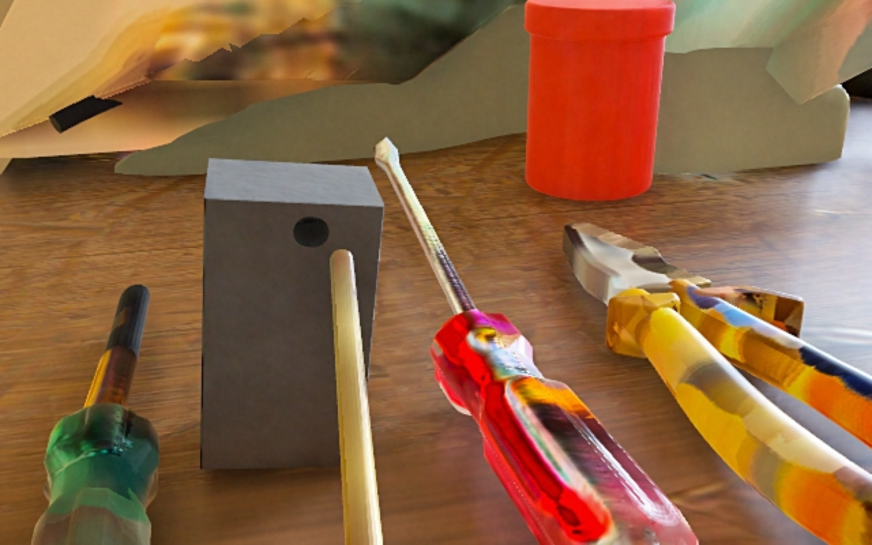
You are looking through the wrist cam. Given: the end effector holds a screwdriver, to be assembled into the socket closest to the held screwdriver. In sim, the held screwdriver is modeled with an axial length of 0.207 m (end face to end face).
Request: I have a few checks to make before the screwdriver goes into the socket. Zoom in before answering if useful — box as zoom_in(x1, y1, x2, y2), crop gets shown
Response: zoom_in(230, 170, 380, 320)
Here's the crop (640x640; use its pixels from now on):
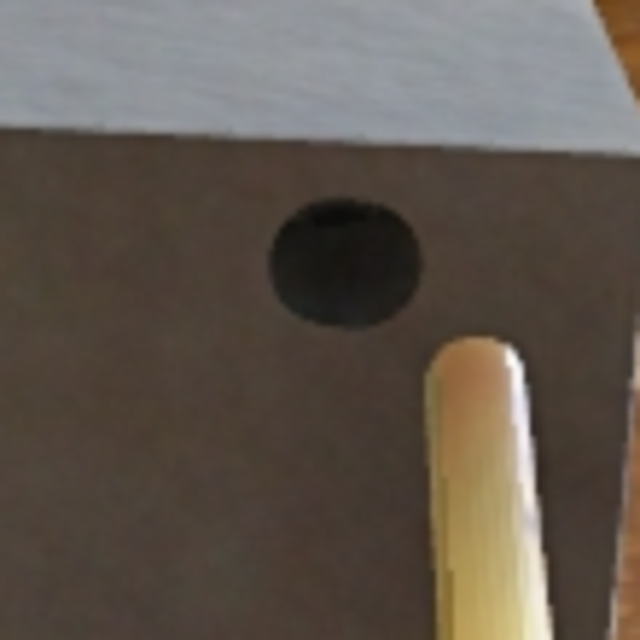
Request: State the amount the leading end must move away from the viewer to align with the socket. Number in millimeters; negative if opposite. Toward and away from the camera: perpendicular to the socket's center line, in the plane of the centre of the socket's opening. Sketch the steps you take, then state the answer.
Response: Leading end at [475, 377], socket at [345, 264]
Gap along the axis ≈ 22.8 mm
Pushed straight in, it lands at [431, 212]
Its miss has a component of 32.4 px toward the viewer
Scale that way ≈ 18.35 px/mm
Offset = 32.4 / 18.35 = 1.8 mm
So: 1.8
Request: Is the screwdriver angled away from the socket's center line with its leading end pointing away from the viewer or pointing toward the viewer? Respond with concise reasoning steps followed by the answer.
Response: Leading end at [475, 377]
10 mm back along its center line: [471, 477]
If it were straight, that would be at [498, 462]
The difference has a component of 10.1 px away from the viewer
At about 21.02 px/mm, that's 10.1 / 21.02 = 0.5 mm
Its back end leans asin(0.5 / 10) = 3° that way, so its leading end points toward the viewer
So: toward
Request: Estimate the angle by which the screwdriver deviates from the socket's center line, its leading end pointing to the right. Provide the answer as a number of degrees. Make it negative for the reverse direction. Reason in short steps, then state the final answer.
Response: Leading end at [475, 377]
10 mm back along its center line: [471, 477]
If it were straight, that would be at [498, 462]
The difference has a component of 29.4 px to the left
At about 23.11 px/mm, that's 29.4 / 23.11 = 1.3 mm
Its back end leans asin(1.3 / 10) = 7° that way, so its leading end points to the right
So: 7
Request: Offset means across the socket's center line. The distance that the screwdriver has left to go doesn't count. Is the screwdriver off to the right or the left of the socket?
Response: It's off to the right.
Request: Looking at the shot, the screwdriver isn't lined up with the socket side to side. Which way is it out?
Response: Right
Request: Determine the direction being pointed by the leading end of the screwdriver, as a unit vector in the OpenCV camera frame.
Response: [-0.08, -0.45, 0.89]
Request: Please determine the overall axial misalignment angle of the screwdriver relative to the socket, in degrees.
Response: 8°
